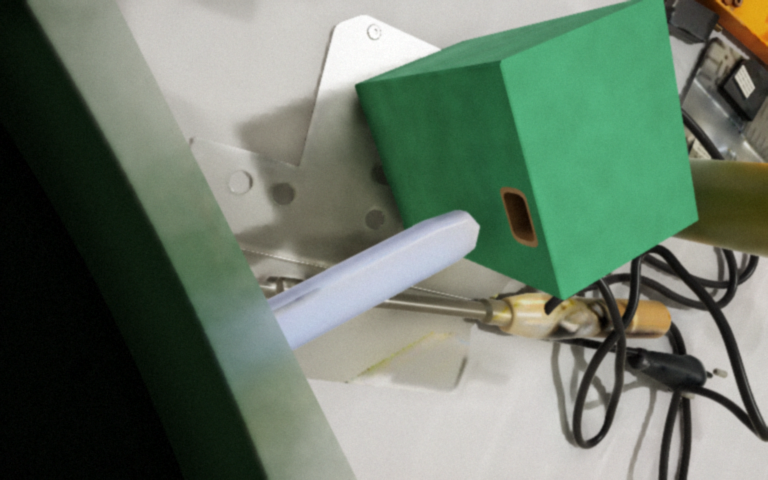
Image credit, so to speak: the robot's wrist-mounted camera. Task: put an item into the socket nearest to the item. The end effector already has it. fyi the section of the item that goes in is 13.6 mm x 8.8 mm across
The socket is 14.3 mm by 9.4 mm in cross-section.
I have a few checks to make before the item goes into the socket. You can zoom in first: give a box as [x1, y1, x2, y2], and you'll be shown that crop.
[260, 90, 570, 400]
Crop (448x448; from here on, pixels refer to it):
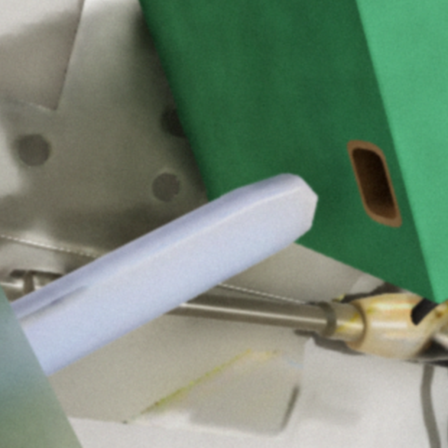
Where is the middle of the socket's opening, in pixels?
(374, 183)
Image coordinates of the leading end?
(309, 190)
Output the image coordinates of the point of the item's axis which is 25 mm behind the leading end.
(200, 248)
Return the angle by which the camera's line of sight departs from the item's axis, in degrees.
65
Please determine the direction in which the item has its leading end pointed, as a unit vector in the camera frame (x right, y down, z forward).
[0.85, -0.44, 0.28]
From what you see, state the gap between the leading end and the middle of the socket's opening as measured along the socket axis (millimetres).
8
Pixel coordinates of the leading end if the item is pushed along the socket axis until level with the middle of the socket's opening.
(344, 172)
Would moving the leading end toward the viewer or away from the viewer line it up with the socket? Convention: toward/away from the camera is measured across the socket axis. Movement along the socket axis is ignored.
toward
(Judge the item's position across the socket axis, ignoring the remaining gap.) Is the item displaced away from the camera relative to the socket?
Yes
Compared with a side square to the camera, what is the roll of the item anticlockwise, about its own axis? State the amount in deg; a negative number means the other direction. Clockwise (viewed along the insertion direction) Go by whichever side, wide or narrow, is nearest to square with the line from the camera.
-22
